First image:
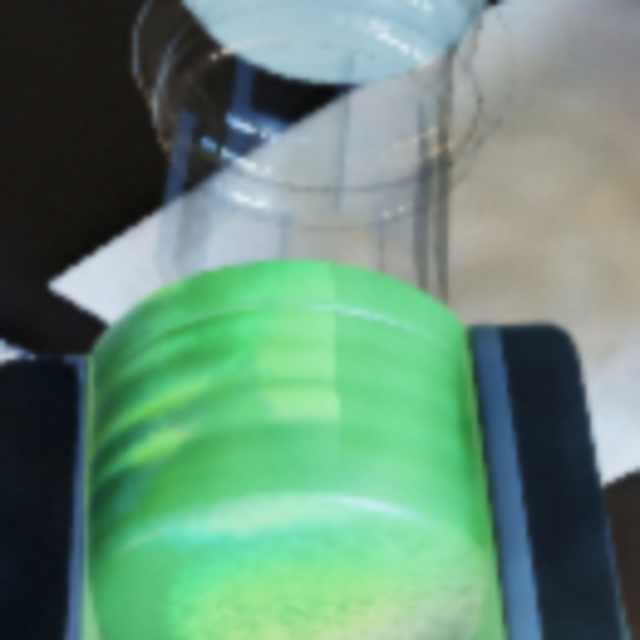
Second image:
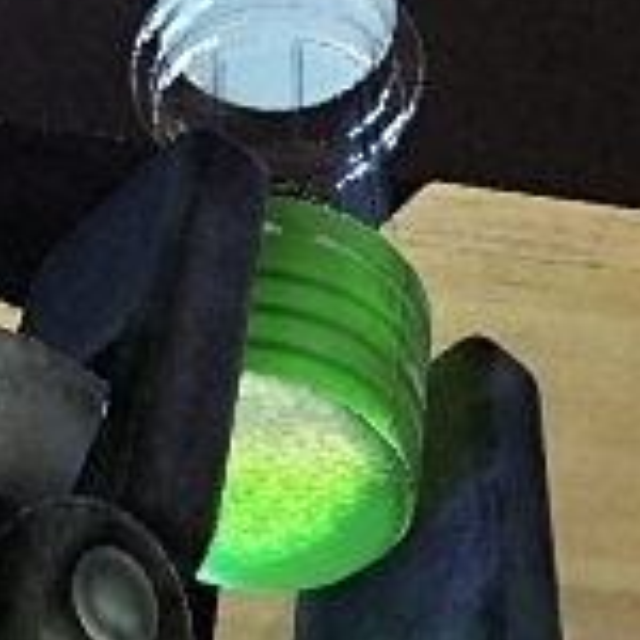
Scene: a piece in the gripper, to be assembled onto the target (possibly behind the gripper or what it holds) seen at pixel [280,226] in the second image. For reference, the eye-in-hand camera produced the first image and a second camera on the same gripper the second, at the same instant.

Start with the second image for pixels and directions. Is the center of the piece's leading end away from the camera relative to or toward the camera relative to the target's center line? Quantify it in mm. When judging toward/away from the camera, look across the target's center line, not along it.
Away, 1 mm
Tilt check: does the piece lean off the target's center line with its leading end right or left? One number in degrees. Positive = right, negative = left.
+9
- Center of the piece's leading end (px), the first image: [283, 383]
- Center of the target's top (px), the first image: [300, 290]
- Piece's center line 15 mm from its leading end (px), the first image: [288, 577]
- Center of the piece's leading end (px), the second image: [277, 307]
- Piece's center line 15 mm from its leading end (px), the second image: [248, 463]
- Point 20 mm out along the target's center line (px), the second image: [284, 418]
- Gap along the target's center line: 8 mm
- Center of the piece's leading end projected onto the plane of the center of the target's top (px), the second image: [276, 234]
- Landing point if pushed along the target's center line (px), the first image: [295, 282]
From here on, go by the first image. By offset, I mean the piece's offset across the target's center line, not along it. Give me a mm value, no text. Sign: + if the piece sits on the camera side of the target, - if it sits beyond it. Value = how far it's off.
1
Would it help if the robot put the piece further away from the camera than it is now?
Yes
